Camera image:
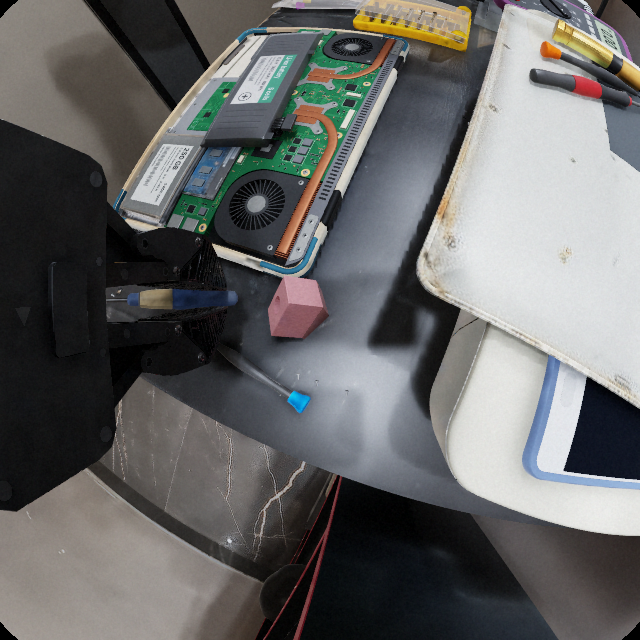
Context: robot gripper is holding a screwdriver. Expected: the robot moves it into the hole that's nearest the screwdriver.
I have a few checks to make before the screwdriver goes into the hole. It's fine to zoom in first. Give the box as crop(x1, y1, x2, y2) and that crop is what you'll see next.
crop(150, 210, 300, 360)
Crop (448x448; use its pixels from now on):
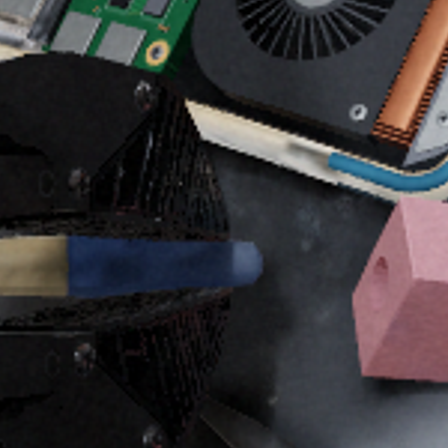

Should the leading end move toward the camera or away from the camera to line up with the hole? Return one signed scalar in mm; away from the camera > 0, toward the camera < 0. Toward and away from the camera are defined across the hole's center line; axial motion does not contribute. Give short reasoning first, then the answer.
Leading end at (261, 263), hole at (378, 285)
Gap along the axis ≈ 26.0 mm
Pushed straight in, it lands at (368, 275)
Its miss has a component of 11.0 px away from the camera
Scale that way ≈ 1.33 px/mm
Offset = 11.0 / 1.33 = 8.3 mm
Answer: -8.3

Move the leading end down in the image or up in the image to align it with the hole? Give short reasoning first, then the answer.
Leading end at (261, 263), hole at (378, 285)
Gap along the axis ≈ 26.0 mm
Pushed straight in, it lands at (368, 275)
Its miss has a component of 8.6 px up in the image
Scale that way ≈ 4.33 px/mm
Offset = 8.6 / 4.33 = 2.0 mm
Answer: Down

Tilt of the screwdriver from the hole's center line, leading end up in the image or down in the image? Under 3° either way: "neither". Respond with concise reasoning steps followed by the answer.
Leading end at (261, 263)
50 mm back along its center line: (40, 266)
If it were straight, that would be at (42, 240)
The difference has a component of 25.9 px down in the image
At about 4.67 px/mm, that's 25.9 / 4.67 = 5.5 mm
Its rear end leans asin(5.5 / 50) = 6° that way, so its leading end points up in the image
Answer: Up
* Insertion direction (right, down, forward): [0.89, 0.09, 0.45]
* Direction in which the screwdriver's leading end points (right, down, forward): [0.87, -0.03, 0.49]
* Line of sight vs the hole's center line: 72°
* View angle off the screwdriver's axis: 76°
